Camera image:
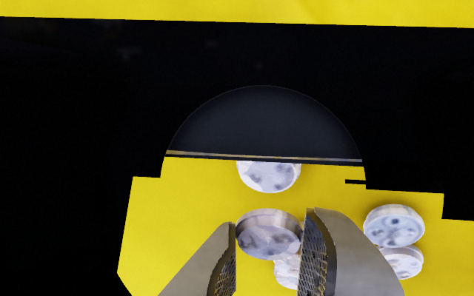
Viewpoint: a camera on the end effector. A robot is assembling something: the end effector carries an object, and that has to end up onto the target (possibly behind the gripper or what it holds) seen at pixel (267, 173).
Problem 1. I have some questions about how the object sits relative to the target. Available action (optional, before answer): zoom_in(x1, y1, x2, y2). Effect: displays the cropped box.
zoom_in(200, 116, 380, 296)
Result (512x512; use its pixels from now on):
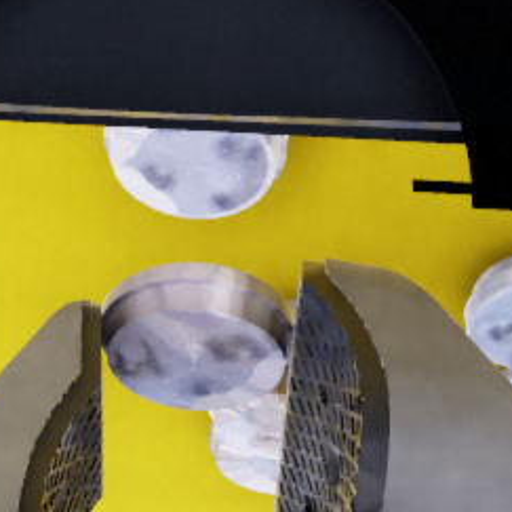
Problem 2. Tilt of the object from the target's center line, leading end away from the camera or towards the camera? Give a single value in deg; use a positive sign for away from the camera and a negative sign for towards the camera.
-1
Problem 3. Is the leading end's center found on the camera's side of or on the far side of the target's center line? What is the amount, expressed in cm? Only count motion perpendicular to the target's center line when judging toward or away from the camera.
far side, 1.19 cm
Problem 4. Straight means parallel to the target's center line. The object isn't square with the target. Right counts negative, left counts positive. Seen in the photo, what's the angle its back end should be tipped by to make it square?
3°
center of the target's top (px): (191, 163)
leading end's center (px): (196, 320)
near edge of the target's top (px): (198, 101)
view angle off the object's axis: 54 deg
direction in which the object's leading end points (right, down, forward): [0.10, -0.67, 0.73]
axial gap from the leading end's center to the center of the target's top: 1.76 cm
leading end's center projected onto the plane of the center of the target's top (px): (207, 223)
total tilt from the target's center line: 3 deg
